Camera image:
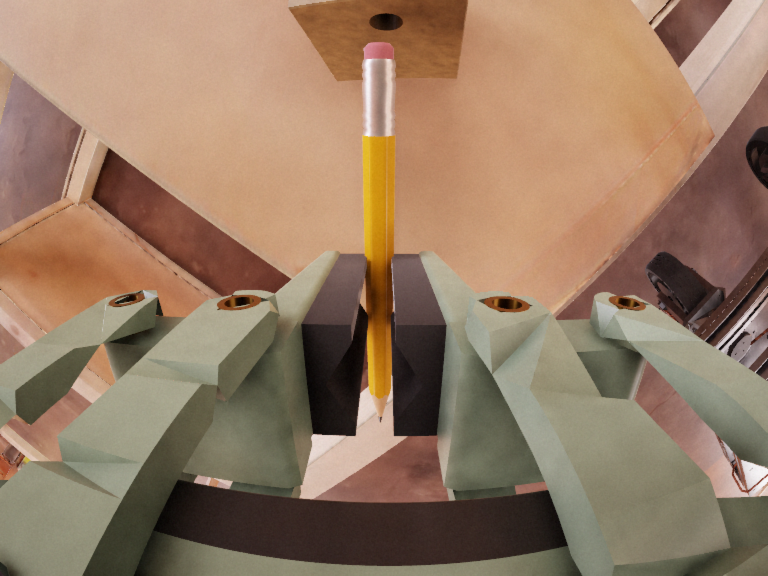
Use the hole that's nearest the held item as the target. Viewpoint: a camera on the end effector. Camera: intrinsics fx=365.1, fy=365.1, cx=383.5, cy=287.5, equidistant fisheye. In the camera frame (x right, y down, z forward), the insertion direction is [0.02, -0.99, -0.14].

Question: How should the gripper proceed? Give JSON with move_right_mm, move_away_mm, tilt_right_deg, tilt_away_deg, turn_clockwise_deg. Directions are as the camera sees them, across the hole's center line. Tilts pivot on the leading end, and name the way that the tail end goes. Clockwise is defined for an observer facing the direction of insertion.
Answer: {"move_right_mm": 1.6, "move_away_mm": 5.4, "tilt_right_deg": -1, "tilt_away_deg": -23, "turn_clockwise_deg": 0}
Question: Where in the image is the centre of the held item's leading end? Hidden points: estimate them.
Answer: (378, 43)
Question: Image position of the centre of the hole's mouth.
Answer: (386, 22)
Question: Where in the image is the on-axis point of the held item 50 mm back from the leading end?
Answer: (379, 241)
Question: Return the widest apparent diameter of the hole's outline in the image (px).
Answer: 34 px
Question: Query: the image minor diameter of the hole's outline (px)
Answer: 17 px
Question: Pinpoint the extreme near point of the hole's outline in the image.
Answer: (386, 13)
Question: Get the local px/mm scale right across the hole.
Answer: 4.1
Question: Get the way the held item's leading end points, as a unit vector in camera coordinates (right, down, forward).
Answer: [0.00, -0.86, -0.52]
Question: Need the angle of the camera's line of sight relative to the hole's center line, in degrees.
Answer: 56 degrees
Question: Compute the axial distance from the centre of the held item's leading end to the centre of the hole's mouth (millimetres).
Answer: 9.8 mm
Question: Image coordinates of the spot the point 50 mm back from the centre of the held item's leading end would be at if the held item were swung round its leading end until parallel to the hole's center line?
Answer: (374, 261)
